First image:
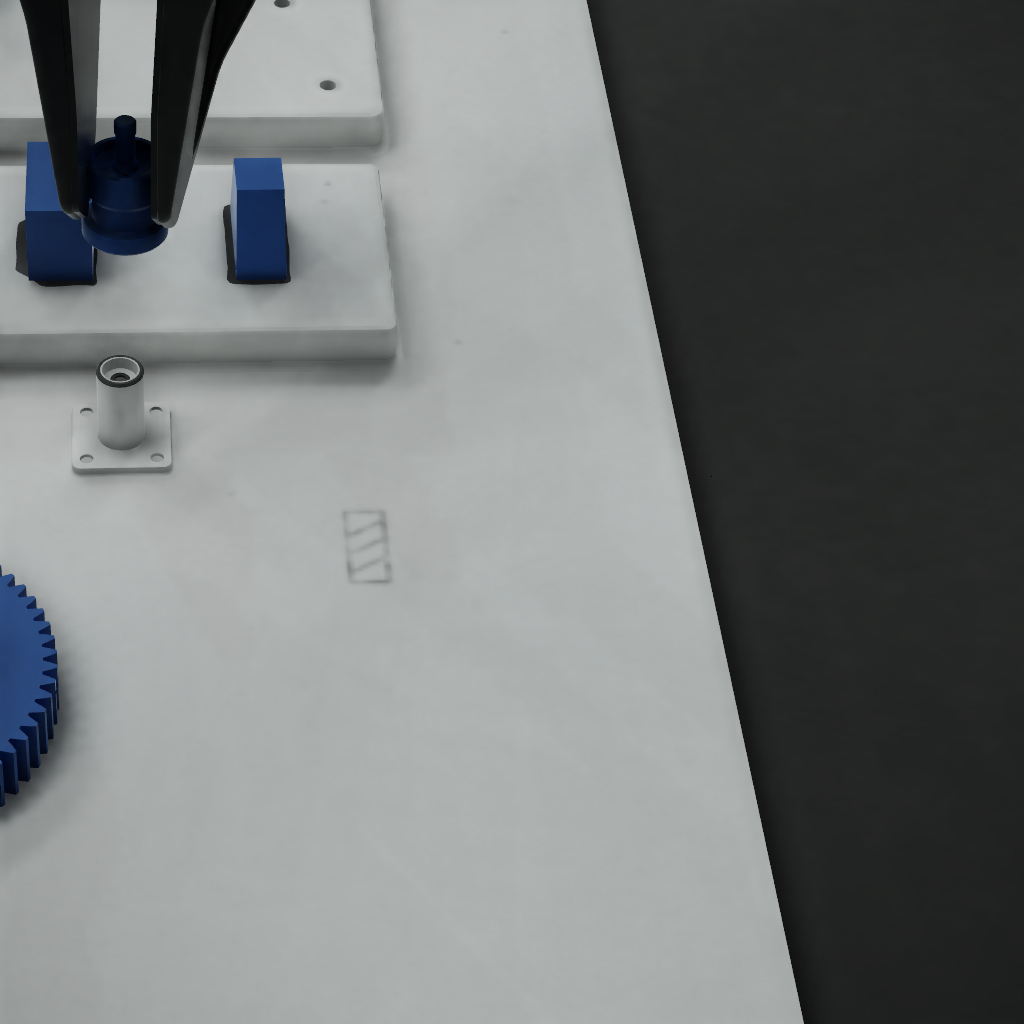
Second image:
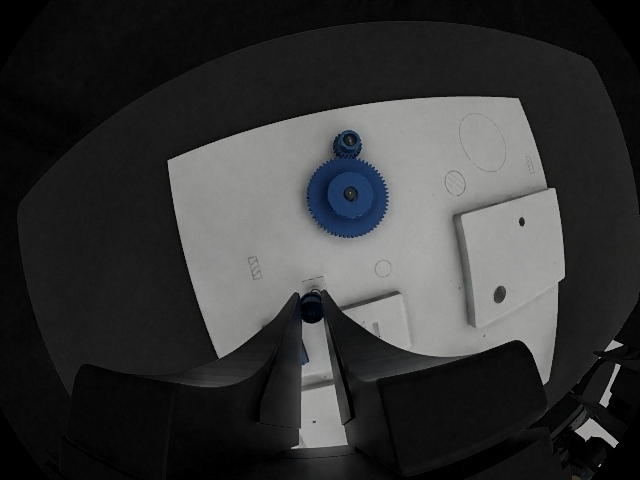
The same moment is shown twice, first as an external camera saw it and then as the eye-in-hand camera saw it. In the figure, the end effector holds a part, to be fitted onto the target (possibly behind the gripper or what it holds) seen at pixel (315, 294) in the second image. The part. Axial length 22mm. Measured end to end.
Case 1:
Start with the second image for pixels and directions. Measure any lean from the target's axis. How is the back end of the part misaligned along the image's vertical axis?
Tilted down
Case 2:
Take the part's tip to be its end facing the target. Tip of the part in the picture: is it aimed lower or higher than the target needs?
higher
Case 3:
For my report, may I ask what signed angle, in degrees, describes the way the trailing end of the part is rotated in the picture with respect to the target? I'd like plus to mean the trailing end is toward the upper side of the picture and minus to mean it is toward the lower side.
-4°
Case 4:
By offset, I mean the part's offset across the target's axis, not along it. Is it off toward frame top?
Yes
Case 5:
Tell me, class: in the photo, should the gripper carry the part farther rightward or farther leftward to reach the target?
It should carry it farther rightward.
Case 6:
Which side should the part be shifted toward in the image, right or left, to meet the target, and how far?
Right, 2 mm
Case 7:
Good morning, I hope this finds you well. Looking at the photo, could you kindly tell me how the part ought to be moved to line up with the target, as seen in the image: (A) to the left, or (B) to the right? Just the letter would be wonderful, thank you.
B
